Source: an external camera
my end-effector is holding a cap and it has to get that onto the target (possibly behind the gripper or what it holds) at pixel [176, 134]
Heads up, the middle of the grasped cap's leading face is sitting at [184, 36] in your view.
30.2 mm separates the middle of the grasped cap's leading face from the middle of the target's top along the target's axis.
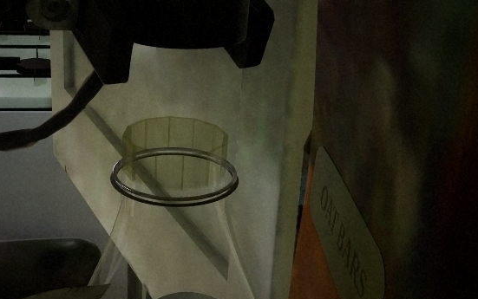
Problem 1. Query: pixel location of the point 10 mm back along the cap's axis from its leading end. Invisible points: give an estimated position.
[184, 3]

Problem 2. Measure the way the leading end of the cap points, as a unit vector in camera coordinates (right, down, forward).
[-0.05, 0.93, 0.36]

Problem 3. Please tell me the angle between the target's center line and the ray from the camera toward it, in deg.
67.7

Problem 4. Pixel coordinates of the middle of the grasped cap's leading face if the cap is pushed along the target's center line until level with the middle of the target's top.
[181, 127]

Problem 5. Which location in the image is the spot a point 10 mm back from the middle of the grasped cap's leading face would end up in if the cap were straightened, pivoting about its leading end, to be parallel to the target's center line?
[185, 3]

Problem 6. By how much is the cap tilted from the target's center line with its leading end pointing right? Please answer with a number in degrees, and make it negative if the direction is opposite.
0.6

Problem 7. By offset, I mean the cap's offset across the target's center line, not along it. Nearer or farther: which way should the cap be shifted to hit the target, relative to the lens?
Nearer

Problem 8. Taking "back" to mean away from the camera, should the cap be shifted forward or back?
forward

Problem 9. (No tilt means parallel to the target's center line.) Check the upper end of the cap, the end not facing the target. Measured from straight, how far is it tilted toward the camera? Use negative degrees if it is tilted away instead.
-3.4°

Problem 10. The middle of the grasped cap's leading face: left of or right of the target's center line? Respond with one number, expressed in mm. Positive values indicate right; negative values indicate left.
1.5
